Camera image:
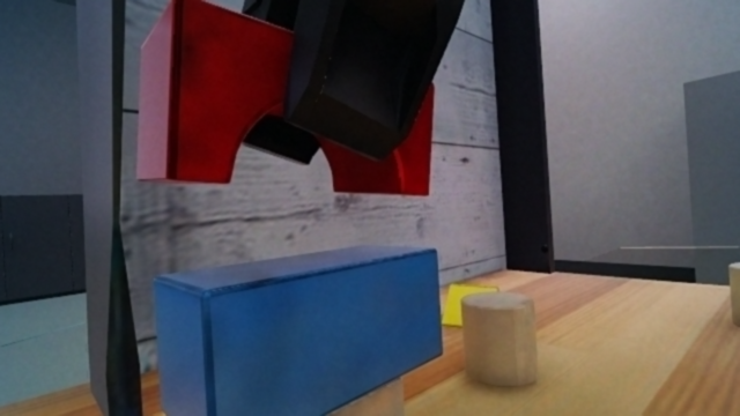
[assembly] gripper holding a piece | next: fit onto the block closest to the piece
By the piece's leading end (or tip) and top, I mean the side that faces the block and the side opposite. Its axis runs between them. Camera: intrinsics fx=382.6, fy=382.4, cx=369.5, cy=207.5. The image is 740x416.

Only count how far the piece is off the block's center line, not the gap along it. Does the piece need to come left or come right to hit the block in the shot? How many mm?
Right, 2.4 mm

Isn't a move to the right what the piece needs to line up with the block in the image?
Yes

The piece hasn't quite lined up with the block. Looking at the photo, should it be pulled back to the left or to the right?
It should be pulled back to the right.

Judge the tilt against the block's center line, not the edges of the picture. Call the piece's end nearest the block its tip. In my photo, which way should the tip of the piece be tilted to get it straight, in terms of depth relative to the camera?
Toward the camera

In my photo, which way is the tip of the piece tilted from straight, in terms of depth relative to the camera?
Away from the camera

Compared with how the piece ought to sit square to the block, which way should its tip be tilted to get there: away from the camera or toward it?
Toward it

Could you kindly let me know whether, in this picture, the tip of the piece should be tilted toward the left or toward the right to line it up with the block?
The tip should be tilted toward the right.
